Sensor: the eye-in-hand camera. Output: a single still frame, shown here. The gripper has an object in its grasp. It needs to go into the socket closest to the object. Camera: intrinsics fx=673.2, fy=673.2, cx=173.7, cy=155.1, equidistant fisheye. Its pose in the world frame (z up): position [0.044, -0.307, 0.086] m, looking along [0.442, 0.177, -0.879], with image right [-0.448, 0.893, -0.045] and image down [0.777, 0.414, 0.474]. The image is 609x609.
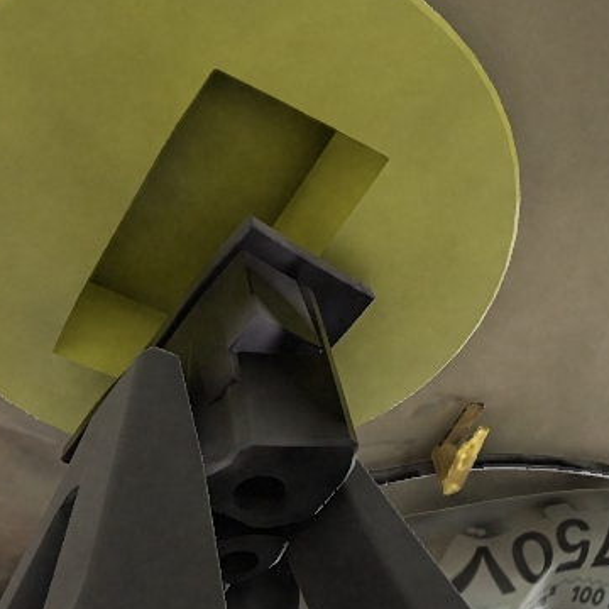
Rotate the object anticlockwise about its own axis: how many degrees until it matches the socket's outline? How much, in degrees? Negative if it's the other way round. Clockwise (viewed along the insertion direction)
7.0

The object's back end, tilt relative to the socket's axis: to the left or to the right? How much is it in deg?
right, 6.0°

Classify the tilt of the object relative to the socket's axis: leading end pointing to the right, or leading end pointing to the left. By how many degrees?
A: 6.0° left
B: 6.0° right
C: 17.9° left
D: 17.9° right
A

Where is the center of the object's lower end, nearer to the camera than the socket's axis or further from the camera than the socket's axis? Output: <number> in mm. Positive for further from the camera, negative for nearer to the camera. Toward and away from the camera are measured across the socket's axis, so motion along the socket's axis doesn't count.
13.5

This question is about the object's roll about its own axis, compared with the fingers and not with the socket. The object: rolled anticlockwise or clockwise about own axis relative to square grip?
clockwise

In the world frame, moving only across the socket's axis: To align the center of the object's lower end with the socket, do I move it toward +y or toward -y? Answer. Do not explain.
-y

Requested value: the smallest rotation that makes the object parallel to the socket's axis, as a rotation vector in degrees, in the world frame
[2, 10, 0]

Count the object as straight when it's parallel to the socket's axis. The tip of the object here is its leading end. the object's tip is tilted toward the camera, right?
no

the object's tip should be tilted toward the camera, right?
yes

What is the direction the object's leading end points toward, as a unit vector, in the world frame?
[0.17, -0.03, -0.99]

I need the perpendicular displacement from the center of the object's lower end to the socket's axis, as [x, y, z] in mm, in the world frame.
[-11.6, -6.9, 0.0]

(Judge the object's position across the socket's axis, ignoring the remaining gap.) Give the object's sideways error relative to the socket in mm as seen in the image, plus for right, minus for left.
+0.7 mm

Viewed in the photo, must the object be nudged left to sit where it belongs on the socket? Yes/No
Yes

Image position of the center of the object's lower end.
(208, 376)

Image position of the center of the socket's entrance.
(203, 268)

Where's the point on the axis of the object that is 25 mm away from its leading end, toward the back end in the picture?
(234, 541)

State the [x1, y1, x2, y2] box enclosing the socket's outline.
[48, 64, 392, 407]

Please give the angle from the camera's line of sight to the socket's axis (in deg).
37.9°

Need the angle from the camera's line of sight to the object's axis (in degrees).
39.8°

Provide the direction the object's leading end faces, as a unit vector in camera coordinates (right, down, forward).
[-0.06, -0.35, 0.93]

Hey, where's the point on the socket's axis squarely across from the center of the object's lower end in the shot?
(202, 290)
